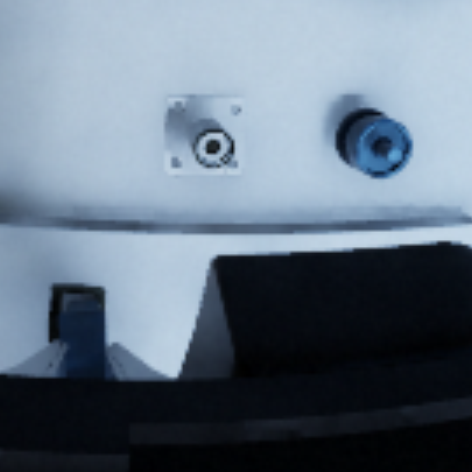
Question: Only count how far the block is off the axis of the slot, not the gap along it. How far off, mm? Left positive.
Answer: -2.4 mm

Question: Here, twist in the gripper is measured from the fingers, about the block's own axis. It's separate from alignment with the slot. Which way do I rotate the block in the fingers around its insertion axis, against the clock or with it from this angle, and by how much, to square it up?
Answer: With the clock, 6.0°

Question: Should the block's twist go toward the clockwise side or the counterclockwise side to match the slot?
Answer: clockwise

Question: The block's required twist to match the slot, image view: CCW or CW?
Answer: CW
